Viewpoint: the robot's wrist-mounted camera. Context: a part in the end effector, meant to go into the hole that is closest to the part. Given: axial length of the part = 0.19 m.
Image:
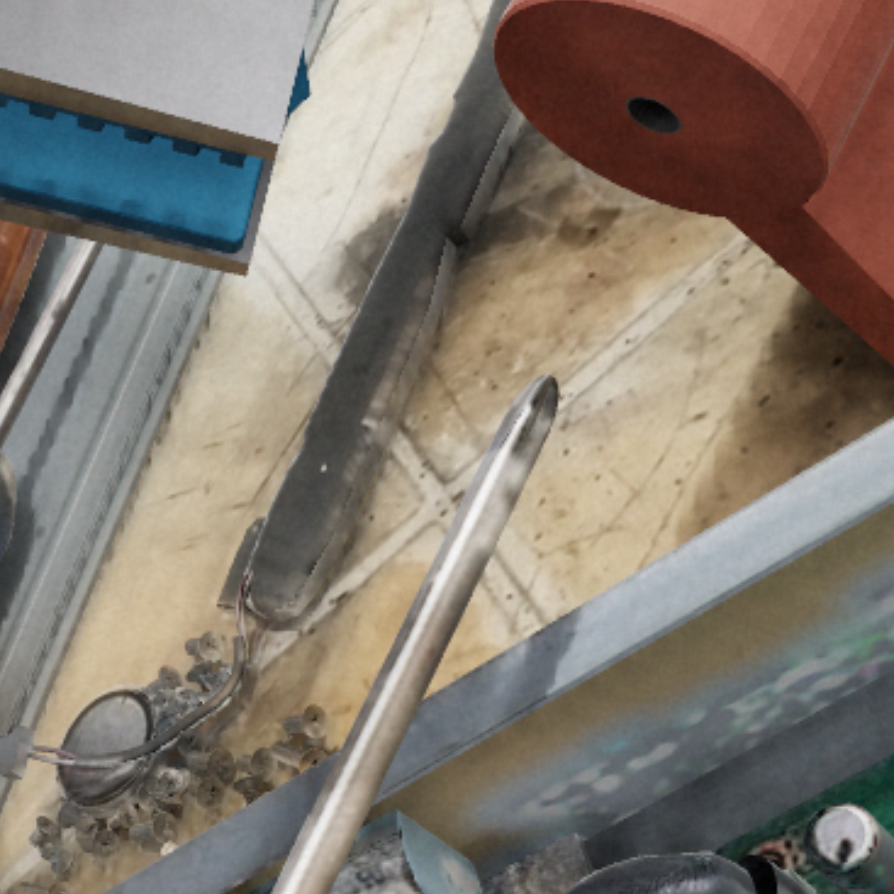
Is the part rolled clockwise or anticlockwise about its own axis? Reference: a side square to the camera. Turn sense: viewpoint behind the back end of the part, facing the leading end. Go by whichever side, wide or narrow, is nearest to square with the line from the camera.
clockwise

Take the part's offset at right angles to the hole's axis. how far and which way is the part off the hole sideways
3.2 mm right

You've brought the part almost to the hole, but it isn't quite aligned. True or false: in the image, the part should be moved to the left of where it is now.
True

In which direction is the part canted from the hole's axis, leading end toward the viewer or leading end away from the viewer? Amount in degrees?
3° away

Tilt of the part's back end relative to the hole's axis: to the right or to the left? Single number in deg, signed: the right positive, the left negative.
1

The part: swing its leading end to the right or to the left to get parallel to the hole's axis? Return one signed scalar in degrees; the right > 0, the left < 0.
1

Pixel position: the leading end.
(551, 375)

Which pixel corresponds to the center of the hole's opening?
(653, 115)

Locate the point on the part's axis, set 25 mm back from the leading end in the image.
(453, 574)

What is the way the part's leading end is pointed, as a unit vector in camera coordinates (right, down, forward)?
[0.45, -0.85, 0.27]

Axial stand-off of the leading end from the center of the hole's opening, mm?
33.0 mm

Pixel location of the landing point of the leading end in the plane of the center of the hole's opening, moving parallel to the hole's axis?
(679, 127)
